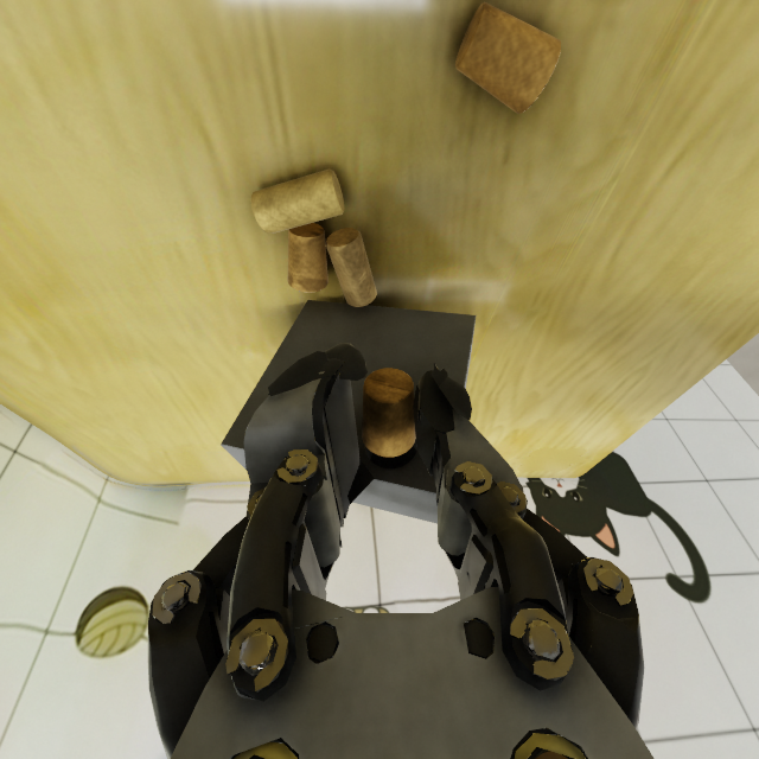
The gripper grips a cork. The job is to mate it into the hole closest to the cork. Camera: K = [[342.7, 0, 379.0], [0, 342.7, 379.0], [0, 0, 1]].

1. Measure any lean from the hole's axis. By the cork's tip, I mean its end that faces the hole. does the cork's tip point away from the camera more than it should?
no

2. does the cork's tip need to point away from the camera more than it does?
yes

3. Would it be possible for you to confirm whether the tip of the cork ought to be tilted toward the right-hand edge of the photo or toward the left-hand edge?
It ought to be tilted toward the right-hand edge.

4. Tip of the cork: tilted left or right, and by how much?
Left by 6°

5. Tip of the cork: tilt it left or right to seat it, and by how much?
Right by 6°
